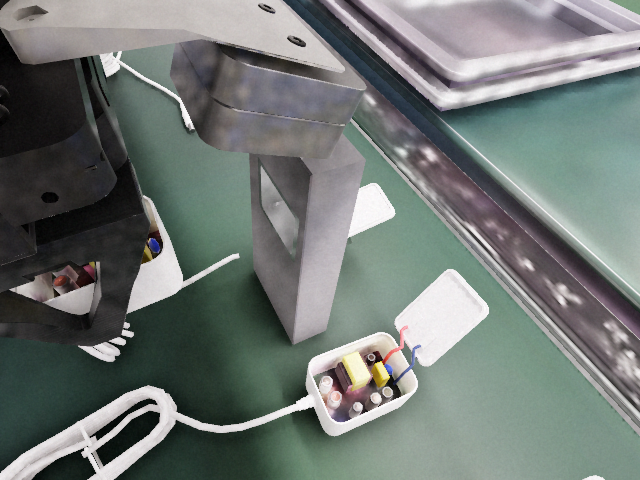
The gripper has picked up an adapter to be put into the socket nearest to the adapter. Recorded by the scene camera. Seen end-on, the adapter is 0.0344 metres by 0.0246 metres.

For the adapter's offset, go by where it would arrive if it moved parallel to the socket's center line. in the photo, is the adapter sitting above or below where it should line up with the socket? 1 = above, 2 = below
1

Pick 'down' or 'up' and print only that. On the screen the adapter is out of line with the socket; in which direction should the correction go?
down

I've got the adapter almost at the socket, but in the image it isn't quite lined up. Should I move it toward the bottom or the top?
bottom

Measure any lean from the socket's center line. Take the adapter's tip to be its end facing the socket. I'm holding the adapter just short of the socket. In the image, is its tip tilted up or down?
Up

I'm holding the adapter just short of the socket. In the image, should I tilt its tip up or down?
Down

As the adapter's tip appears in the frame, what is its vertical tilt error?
Tip tilted up

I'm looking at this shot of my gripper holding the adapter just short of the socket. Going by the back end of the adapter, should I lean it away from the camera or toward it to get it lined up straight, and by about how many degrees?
Toward the camera, 7°

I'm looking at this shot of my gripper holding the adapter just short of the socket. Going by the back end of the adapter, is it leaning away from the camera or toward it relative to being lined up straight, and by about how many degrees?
Away from the camera, 7°

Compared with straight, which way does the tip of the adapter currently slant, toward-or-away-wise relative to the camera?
Toward the camera

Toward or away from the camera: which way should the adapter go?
Away from the camera

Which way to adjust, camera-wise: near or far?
Far.
